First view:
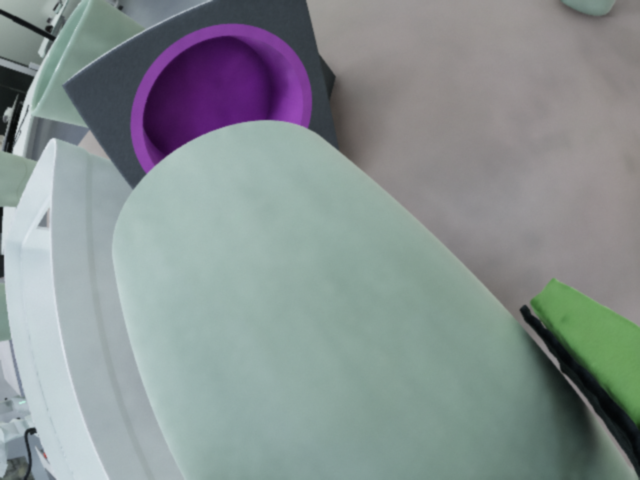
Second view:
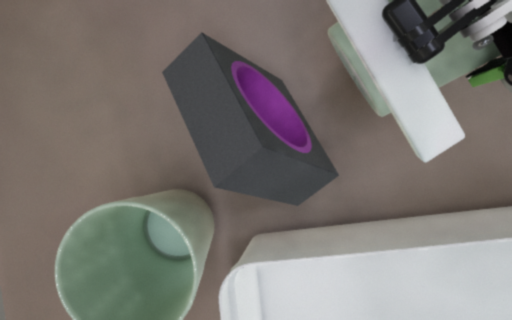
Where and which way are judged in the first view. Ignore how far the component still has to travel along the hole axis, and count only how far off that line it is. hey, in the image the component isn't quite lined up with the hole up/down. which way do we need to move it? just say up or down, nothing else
up

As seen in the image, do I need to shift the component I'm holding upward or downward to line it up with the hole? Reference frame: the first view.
upward

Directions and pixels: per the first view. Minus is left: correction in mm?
19 mm

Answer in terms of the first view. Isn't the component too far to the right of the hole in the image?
No

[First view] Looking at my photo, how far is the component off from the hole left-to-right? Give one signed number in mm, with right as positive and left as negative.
-19 mm

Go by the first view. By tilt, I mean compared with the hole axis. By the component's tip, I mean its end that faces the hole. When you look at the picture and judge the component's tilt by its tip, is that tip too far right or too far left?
The tip is too far left.

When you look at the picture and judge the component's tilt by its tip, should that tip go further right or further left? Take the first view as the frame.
The tip should go further right.

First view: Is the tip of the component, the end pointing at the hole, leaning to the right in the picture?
No

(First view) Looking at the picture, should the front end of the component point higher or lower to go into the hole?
lower
